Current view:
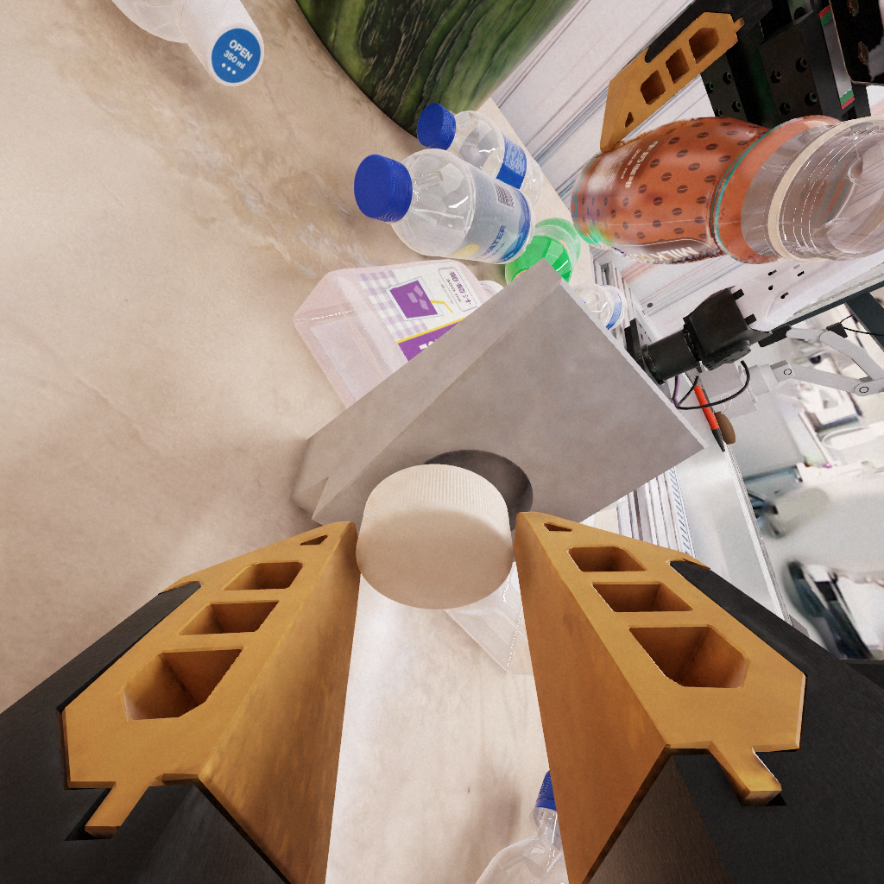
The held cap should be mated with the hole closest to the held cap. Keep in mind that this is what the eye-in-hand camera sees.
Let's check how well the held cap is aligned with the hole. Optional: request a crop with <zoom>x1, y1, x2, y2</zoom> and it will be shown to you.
<zoom>300, 380, 600, 680</zoom>
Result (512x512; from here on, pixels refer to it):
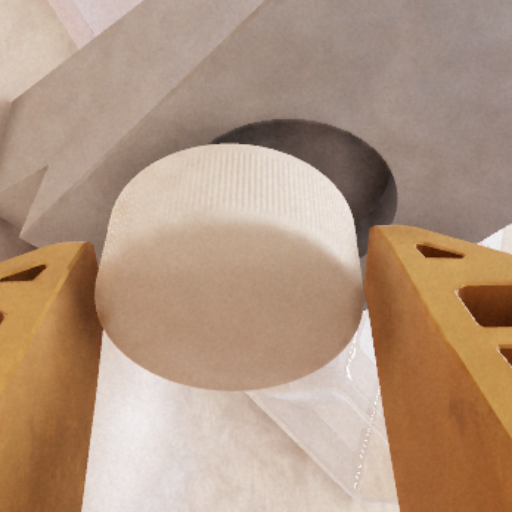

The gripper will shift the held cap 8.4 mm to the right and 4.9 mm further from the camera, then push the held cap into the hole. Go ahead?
Not yet. Tilt the held cap's back end 2 degrees further from the camera, pivoting on its leading end. Then make that move, and guide it straight in.

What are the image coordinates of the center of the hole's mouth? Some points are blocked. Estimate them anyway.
[286, 206]

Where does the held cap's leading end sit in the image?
[232, 240]

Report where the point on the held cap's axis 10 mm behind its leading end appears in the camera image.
[229, 293]

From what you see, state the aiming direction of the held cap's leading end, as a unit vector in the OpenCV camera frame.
[0.02, -0.55, 0.84]

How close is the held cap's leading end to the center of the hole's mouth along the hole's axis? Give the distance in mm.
12.3 mm

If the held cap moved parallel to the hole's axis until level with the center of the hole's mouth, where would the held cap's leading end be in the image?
[235, 183]
